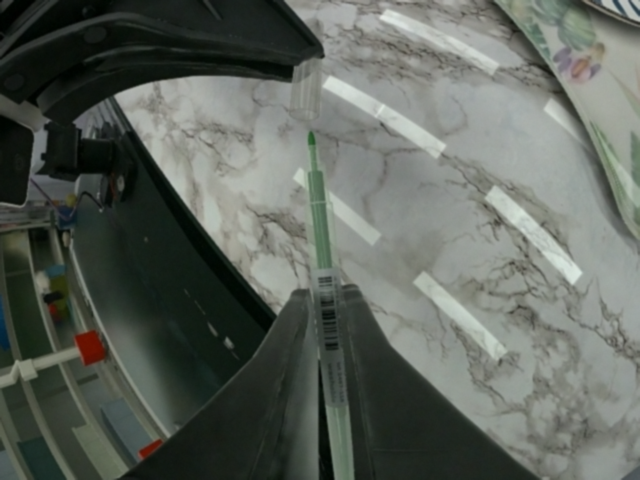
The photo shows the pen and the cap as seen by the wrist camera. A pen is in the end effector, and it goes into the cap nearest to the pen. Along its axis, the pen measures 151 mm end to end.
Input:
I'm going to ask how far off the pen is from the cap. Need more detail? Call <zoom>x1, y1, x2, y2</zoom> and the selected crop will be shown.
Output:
<zoom>270, 90, 390, 210</zoom>
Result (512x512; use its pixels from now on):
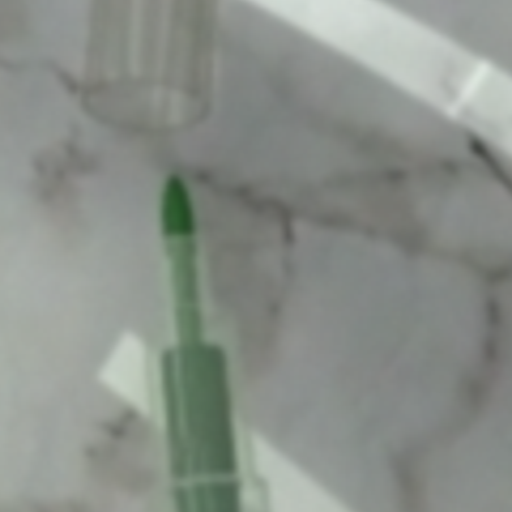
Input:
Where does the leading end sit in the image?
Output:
(173, 174)
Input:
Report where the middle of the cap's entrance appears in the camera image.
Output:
(145, 106)
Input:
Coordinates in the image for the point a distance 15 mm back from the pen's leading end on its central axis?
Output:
(190, 341)
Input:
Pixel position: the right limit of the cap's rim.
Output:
(201, 110)
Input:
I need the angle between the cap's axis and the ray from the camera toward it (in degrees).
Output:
66.1
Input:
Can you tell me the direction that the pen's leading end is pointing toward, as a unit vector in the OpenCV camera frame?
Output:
[-0.10, -0.99, 0.05]
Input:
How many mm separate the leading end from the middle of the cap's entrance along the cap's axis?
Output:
2.4 mm
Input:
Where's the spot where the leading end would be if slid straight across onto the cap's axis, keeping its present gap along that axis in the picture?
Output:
(143, 134)
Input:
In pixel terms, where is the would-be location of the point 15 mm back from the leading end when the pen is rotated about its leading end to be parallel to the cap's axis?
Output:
(162, 346)
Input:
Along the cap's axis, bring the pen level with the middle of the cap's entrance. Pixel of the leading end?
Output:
(174, 148)
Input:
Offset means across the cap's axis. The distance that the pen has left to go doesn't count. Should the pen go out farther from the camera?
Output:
No
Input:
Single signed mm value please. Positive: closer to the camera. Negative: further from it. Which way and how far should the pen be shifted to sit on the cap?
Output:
8.6
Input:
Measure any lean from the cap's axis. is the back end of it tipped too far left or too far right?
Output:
right
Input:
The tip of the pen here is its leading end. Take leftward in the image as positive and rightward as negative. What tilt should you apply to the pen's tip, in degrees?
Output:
-8.6°
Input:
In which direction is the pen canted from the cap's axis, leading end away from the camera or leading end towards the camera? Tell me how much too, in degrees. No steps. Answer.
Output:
5.0 degrees away
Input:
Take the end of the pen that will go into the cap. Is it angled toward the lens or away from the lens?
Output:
Away from the lens
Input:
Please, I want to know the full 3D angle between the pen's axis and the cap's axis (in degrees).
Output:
9.9
